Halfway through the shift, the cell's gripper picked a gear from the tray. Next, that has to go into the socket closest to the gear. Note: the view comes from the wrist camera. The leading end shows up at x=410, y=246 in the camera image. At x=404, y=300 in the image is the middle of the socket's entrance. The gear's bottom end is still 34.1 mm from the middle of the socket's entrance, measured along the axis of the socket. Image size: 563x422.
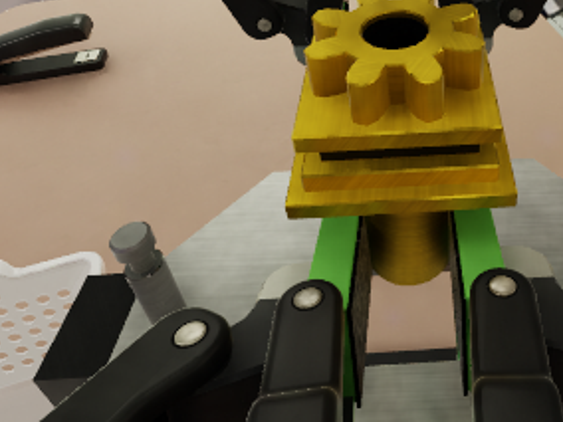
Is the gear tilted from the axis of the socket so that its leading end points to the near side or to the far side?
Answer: Far side
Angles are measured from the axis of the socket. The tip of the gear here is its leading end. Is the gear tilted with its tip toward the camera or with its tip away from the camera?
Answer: It's tilted 3° with its tip away from the camera.
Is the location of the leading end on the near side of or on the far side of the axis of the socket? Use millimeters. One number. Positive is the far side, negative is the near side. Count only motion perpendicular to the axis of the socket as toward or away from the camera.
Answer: -6.6
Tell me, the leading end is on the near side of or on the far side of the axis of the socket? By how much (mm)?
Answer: Near side, 6.6 mm
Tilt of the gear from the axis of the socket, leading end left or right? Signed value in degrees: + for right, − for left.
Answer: 0
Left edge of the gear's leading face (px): x=367, y=251
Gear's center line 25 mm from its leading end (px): x=405, y=181
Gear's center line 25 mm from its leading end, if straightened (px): x=405, y=178
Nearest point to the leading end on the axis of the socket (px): x=397, y=226
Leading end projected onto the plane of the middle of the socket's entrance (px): x=415, y=320
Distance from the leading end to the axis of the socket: 7.1 mm
